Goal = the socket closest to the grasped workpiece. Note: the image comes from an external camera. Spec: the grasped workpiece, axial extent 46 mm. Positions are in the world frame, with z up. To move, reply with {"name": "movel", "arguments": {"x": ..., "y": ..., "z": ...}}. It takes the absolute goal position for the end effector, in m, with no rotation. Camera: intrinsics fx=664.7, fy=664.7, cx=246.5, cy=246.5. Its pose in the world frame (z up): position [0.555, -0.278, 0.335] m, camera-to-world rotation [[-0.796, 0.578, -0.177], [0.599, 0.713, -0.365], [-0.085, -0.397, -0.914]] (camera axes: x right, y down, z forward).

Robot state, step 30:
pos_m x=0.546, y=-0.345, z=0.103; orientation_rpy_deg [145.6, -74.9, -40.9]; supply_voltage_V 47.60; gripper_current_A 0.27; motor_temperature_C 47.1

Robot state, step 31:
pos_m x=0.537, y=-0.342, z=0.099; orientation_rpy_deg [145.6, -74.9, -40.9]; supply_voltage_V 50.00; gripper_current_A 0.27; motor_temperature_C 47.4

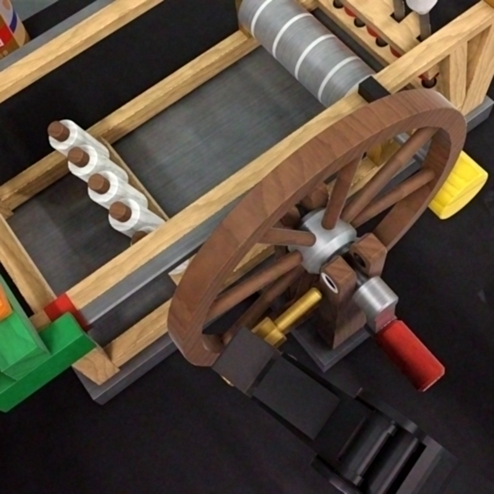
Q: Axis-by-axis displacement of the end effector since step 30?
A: x=-0.009, y=0.003, z=-0.004
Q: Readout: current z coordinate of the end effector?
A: 0.099 m
